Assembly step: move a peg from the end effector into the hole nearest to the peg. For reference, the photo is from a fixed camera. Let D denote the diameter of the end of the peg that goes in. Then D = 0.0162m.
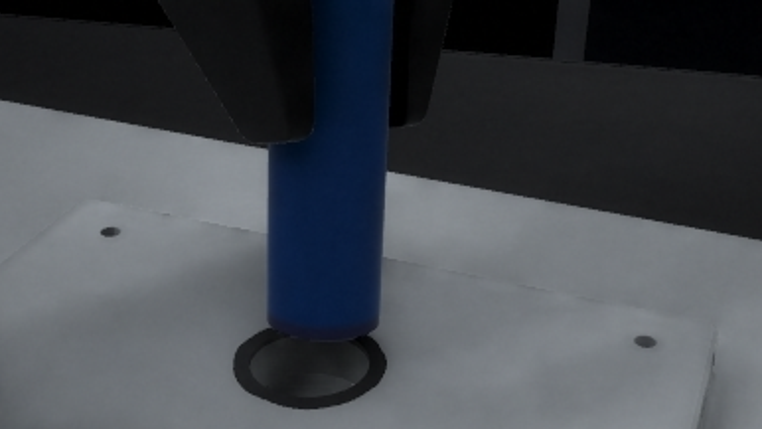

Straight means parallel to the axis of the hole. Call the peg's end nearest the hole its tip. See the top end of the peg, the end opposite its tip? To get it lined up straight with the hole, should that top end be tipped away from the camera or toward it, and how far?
Toward the camera, 12 degrees.
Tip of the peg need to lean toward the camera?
No
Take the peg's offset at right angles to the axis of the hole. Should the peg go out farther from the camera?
No
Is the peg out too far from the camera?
Yes
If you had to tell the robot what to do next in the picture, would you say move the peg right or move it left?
I'd say move it left.
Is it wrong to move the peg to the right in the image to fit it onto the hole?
Yes
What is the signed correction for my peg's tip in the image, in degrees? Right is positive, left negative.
2°
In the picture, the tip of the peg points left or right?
left
